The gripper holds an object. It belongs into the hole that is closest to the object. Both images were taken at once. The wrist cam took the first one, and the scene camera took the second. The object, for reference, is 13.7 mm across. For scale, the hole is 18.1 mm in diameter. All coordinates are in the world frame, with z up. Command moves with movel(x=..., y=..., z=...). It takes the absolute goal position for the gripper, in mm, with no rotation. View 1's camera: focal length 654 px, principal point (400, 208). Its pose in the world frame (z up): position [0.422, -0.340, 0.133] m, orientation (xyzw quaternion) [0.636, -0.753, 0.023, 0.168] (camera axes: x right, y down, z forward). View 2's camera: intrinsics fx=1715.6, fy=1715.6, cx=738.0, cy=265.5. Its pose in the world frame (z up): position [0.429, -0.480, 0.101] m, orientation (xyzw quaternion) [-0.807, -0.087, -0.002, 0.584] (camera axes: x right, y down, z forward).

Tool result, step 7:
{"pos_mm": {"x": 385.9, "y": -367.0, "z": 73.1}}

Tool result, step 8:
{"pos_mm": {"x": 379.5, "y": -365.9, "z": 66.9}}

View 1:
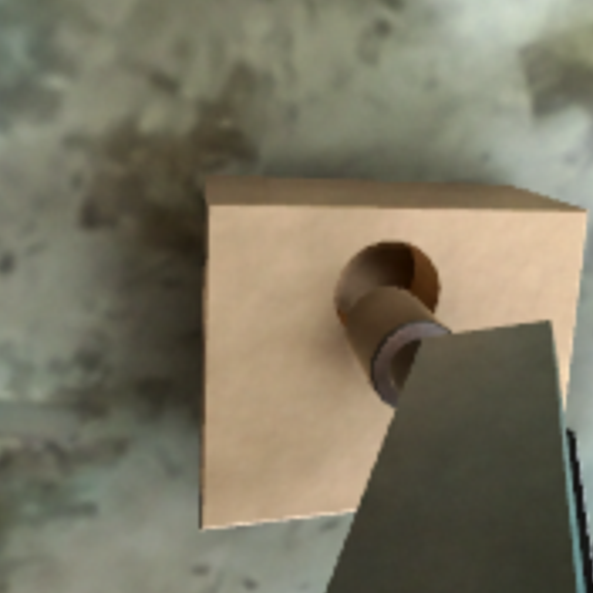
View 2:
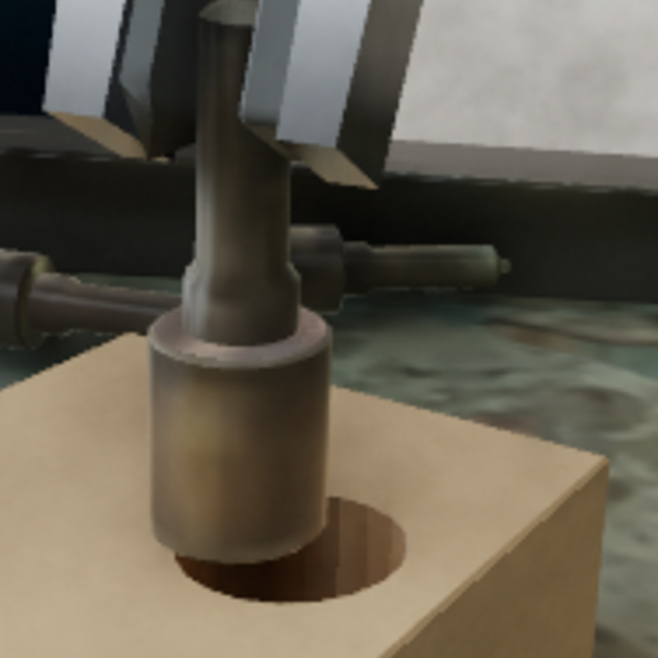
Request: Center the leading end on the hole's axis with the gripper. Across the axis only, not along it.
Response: movel(x=384.7, y=-367.4, z=66.9)

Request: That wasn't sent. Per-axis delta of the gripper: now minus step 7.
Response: {"x": -6.4, "y": 1.1, "z": -6.2}
